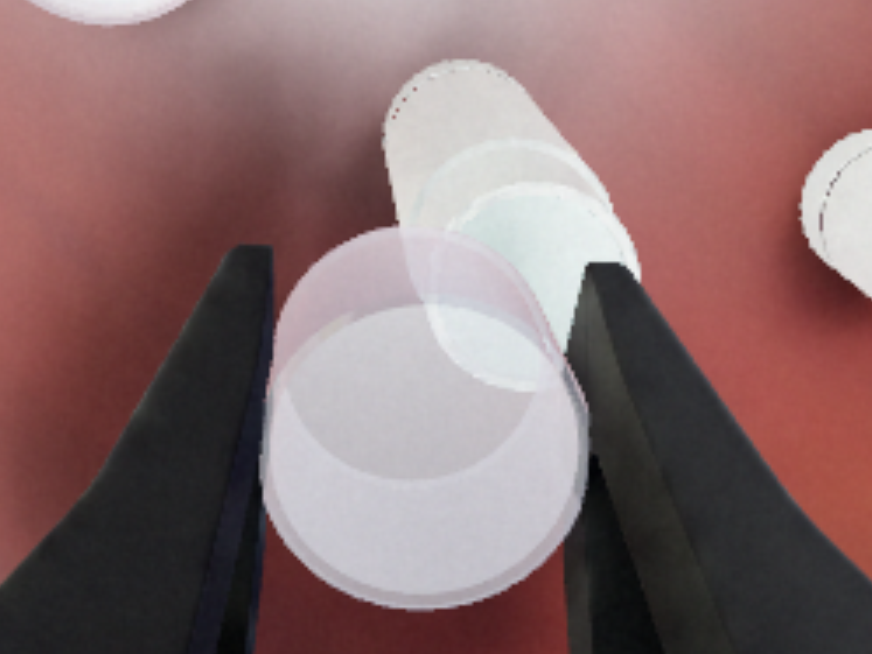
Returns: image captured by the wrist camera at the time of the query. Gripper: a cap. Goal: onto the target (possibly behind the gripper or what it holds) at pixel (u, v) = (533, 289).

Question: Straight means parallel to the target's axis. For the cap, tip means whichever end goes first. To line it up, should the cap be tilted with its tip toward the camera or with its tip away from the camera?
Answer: Tilt it 2° with its tip toward the camera.
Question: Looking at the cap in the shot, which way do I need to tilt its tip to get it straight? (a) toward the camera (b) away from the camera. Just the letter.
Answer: a
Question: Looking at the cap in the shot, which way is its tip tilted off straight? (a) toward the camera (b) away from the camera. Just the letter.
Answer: b
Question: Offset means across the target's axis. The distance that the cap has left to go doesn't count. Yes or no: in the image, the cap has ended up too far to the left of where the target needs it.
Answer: Yes
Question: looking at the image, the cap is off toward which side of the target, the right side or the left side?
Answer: the left side
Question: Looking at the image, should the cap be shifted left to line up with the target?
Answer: No
